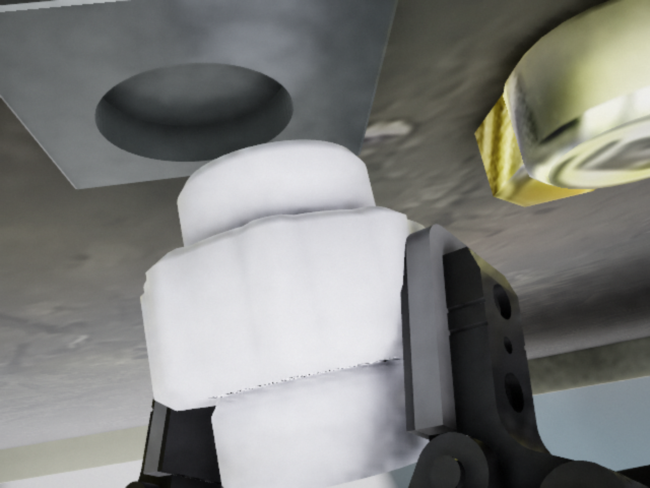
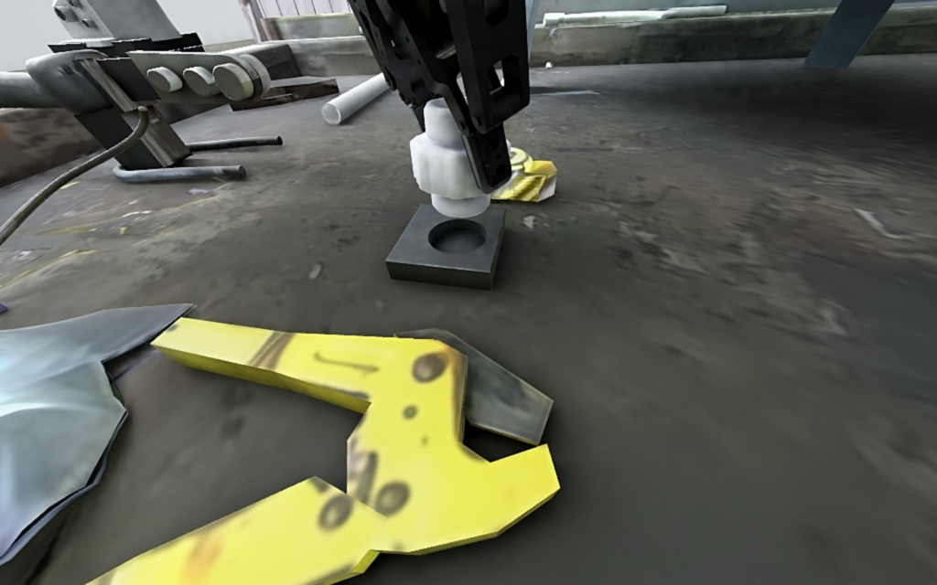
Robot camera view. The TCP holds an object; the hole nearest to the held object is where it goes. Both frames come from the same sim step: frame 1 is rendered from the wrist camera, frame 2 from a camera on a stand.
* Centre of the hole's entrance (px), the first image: (197,118)
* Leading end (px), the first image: (271,178)
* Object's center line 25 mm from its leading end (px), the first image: (292,284)
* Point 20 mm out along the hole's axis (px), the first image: (206,198)
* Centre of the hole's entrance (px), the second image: (457,235)
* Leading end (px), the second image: (461,204)
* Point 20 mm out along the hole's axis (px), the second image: (455,211)
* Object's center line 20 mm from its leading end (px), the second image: (460,178)
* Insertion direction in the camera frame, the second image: [0.04, 0.70, 0.72]
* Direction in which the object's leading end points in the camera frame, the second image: [0.00, 0.73, 0.68]
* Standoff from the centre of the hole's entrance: 17 mm
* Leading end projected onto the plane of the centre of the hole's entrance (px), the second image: (462,224)
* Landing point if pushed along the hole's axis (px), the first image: (261,112)

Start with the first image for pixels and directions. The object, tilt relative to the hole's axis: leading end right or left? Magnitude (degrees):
3° left

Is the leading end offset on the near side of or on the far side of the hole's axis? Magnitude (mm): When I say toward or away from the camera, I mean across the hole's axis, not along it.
0 mm

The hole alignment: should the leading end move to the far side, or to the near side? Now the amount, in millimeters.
0 mm

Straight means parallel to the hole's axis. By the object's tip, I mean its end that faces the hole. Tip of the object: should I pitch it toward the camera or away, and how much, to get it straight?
Away, 2°

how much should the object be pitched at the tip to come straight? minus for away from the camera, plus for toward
-2°

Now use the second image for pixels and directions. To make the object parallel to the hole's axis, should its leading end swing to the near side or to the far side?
Far side

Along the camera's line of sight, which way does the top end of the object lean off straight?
Away from the camera
